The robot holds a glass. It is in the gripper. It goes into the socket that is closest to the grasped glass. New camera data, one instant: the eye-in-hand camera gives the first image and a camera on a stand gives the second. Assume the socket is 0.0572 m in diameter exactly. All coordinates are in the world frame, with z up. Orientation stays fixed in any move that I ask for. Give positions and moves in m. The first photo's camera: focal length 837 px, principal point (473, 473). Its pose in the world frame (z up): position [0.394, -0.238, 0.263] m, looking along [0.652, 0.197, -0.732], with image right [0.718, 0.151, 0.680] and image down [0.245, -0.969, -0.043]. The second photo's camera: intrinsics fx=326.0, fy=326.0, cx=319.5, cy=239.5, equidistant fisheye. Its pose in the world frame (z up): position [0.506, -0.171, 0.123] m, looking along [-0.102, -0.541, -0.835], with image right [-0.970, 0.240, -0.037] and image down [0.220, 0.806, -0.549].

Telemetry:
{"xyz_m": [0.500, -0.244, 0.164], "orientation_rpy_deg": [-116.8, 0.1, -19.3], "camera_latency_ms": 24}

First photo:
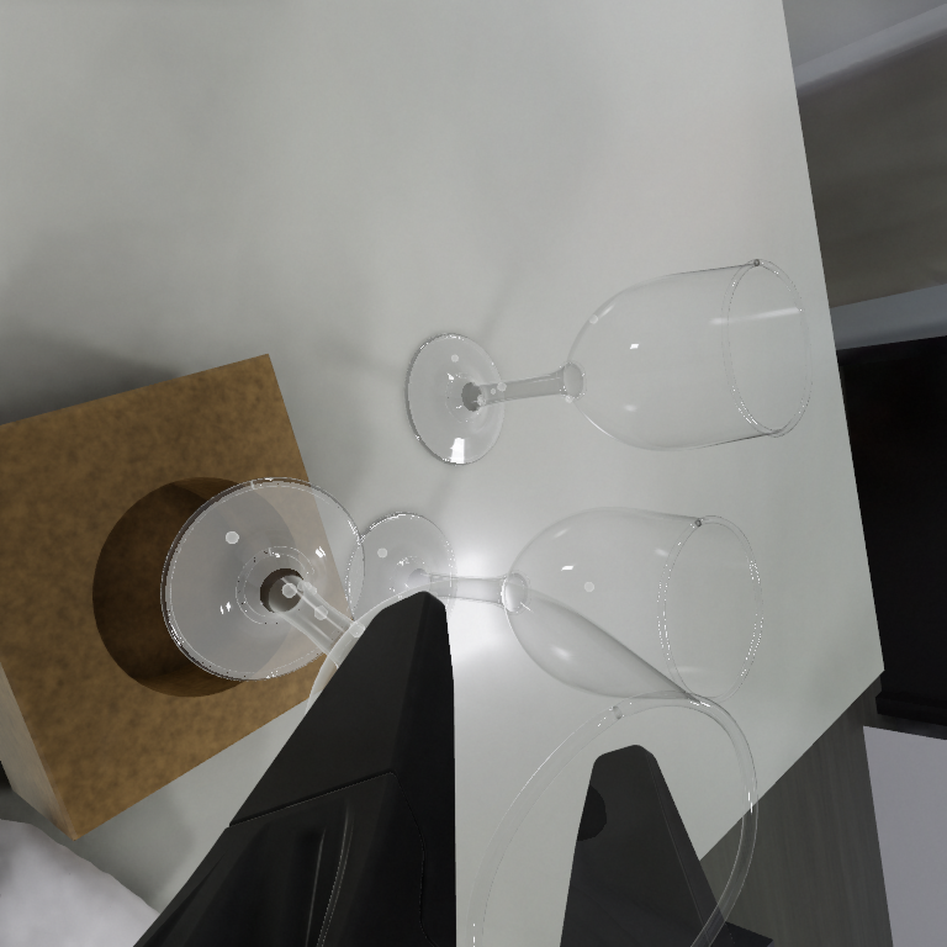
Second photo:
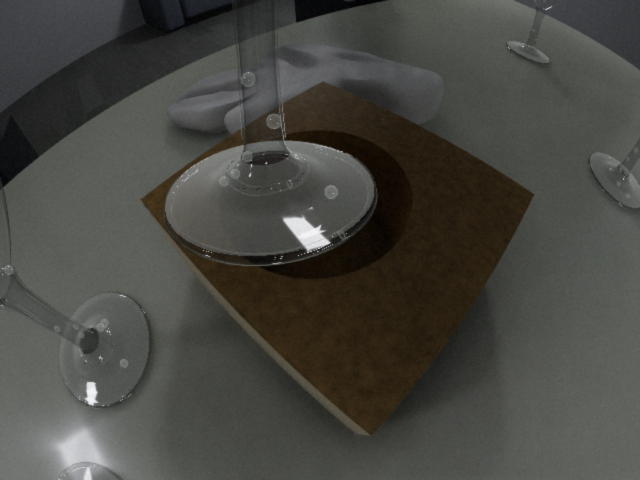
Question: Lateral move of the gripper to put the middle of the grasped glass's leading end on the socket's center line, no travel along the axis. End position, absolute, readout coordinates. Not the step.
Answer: [0.487, -0.248, 0.164]
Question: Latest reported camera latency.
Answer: 24 ms
